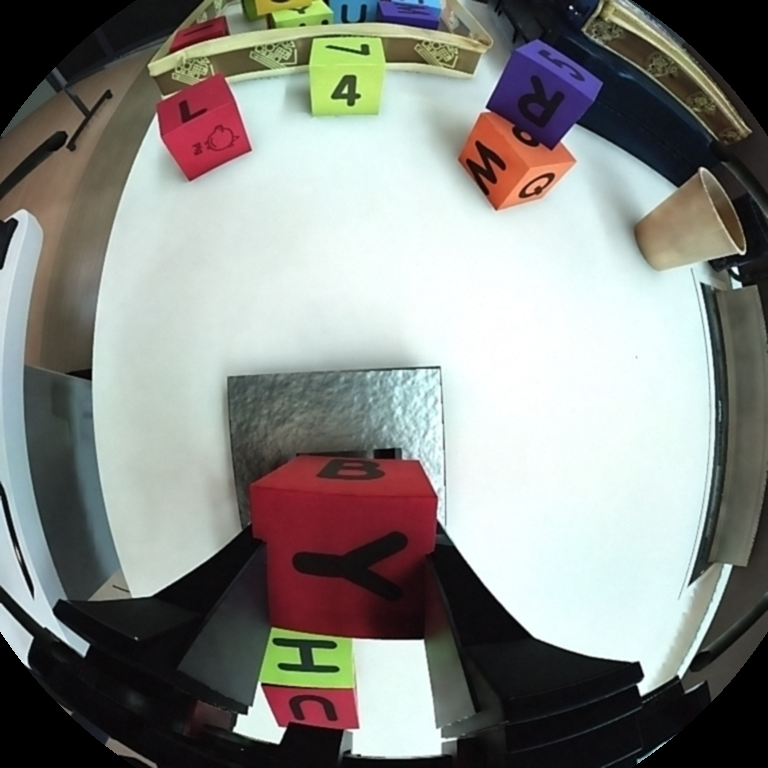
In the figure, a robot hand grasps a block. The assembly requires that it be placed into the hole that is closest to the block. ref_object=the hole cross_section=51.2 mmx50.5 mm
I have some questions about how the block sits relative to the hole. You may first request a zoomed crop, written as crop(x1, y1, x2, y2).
crop(260, 420, 500, 660)
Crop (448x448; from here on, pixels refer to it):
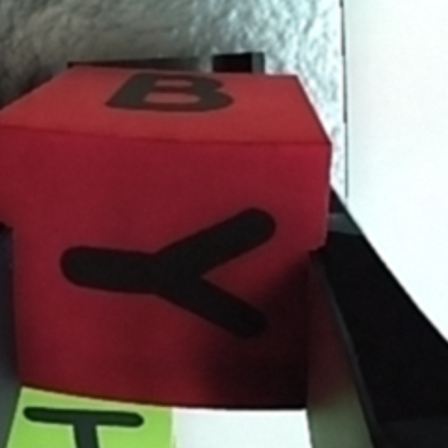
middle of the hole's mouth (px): [164, 158]
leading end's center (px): [182, 175]
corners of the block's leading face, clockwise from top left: [74, 64], [298, 73], [287, 271], [80, 259]
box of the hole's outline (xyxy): [50, 51, 272, 252]
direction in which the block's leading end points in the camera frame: [0.01, 0.05, 1.00]
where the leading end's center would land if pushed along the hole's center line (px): [181, 162]
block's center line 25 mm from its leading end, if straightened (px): [187, 221]
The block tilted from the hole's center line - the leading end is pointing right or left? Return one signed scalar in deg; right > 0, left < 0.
7
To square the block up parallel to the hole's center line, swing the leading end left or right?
left
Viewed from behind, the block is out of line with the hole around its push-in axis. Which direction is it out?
Clockwise
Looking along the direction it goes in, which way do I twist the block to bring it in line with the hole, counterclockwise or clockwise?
Twist it 5° counterclockwise.
